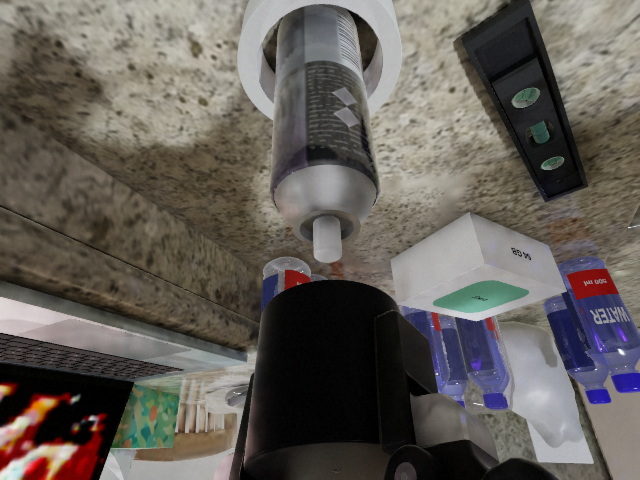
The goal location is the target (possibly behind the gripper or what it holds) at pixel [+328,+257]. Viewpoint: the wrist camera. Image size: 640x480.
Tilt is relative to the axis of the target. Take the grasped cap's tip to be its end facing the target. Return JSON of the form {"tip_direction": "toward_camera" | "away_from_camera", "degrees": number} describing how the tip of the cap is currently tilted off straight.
{"tip_direction": "away_from_camera", "degrees": 15}
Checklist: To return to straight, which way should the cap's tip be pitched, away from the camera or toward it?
The tip should be pitched 15° toward the camera.
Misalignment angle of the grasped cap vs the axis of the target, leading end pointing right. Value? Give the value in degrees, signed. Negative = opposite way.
0
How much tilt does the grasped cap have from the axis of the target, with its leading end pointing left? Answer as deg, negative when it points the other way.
0
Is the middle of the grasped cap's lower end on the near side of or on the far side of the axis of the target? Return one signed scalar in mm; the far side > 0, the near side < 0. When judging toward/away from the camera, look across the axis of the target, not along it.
-3.4
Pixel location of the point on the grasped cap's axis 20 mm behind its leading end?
[332, 375]
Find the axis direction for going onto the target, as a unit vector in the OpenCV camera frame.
[-0.03, -0.86, 0.51]
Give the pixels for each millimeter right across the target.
2.4
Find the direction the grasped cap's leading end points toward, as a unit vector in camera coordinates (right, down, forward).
[-0.01, -0.70, 0.71]
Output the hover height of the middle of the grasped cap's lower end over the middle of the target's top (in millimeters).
29.0 mm
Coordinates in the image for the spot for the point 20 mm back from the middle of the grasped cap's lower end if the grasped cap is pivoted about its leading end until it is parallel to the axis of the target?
[333, 379]
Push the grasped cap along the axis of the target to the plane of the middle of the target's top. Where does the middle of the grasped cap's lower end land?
[327, 253]
